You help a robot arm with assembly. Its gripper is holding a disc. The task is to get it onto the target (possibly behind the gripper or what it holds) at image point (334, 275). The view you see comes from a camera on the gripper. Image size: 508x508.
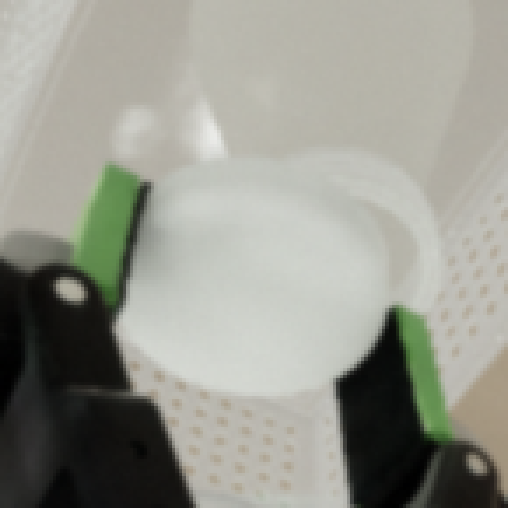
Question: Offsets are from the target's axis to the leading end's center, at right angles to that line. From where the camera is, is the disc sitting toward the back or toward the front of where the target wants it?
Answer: front
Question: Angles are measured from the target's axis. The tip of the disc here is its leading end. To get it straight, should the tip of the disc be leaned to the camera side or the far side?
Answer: Lean it 10.2° to the far side.
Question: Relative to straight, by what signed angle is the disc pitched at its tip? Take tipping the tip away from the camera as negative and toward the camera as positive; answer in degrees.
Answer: +10.2°
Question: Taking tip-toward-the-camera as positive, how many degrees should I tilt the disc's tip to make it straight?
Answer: -10.2 degrees
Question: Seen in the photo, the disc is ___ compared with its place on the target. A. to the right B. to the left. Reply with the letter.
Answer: B
